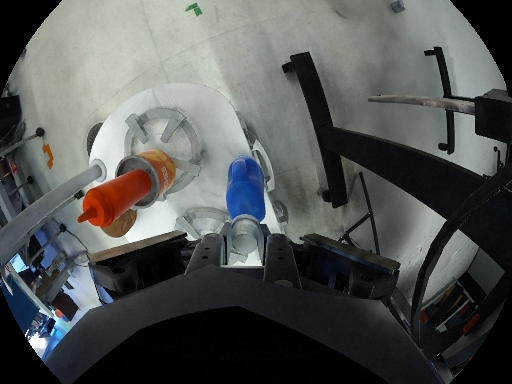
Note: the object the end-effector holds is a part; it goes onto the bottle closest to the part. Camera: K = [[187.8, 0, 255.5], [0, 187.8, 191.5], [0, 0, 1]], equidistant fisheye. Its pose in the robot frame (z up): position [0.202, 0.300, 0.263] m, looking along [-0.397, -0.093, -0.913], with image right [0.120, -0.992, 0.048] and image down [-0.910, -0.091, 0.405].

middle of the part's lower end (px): [245, 227]
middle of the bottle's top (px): [245, 213]
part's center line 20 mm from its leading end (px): [244, 241]
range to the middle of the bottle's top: 17.9 cm
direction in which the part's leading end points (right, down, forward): [-0.03, -0.35, 0.93]
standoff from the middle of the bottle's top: 23.4 mm
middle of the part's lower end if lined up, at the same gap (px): [245, 227]
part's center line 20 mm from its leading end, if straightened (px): [245, 242]
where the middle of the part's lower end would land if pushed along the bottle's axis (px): [245, 213]
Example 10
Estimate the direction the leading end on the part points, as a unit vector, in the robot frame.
[-0.05, -0.02, -1.00]
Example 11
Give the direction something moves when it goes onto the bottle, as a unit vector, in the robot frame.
[0.00, 0.00, -1.00]
